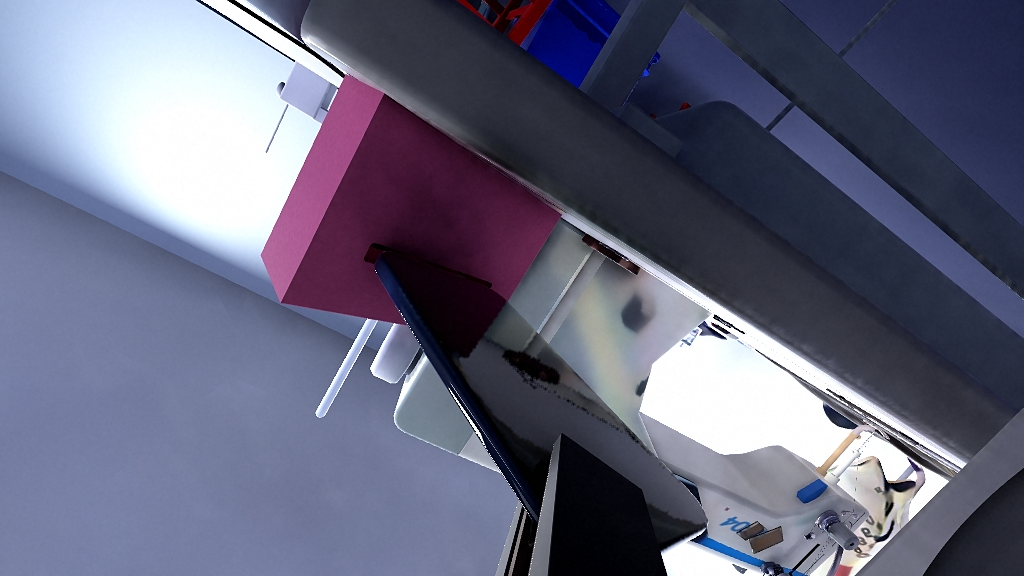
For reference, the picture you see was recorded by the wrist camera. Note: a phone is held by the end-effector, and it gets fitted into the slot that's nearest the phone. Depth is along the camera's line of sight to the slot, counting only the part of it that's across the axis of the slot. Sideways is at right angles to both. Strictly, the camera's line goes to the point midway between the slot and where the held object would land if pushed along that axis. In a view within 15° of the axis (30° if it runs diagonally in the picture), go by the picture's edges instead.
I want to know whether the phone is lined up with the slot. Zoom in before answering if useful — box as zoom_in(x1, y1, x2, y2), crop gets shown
zoom_in(290, 26, 840, 576)
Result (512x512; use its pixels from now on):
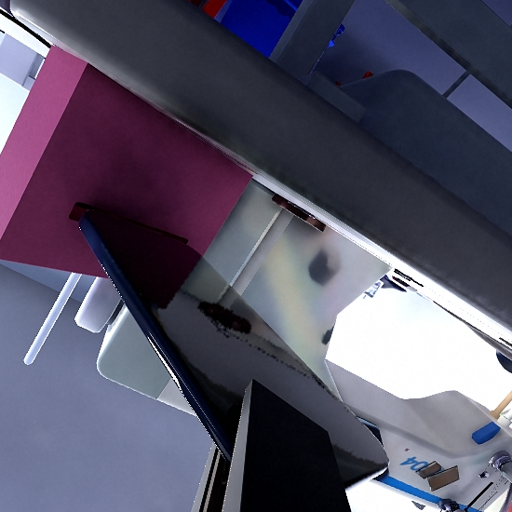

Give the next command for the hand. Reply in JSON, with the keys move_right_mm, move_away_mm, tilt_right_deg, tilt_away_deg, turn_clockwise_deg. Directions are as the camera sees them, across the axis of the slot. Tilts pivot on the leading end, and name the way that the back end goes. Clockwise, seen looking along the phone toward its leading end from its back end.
{"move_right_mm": -0.3, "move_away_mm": 0.0, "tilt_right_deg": 3, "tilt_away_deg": 4, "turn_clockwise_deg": 0}
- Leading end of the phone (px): [140, 232]
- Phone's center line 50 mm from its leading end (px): [181, 282]
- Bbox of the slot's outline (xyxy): [67, 200, 189, 252]
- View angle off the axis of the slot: 42°
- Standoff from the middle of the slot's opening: 3.0 mm
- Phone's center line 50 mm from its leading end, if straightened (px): [187, 281]
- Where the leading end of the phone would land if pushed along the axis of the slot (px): [137, 230]
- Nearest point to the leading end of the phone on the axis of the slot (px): [139, 233]
